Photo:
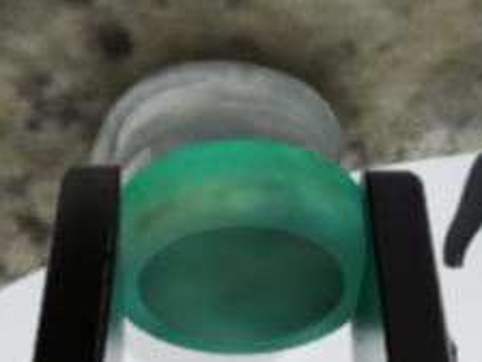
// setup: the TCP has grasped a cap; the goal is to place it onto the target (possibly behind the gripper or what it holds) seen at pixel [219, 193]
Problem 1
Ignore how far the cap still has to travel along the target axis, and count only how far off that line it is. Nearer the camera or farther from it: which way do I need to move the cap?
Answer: Farther from it.
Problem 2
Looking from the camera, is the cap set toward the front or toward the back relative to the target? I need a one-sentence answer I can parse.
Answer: It is set toward the front.
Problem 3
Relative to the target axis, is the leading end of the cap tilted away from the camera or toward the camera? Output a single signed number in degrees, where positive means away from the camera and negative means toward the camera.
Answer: 0
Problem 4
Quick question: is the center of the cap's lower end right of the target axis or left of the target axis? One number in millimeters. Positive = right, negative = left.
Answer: +2.8
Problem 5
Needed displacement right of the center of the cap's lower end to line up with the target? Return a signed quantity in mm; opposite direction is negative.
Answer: -2.8
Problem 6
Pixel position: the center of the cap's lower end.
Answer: [241, 221]
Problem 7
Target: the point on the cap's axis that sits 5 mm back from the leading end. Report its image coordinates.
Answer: [241, 257]
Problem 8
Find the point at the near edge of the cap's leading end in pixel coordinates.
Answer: [243, 137]
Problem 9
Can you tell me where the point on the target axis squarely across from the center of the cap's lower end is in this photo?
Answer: [218, 230]
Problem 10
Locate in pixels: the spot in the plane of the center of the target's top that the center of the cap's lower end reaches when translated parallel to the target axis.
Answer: [241, 184]
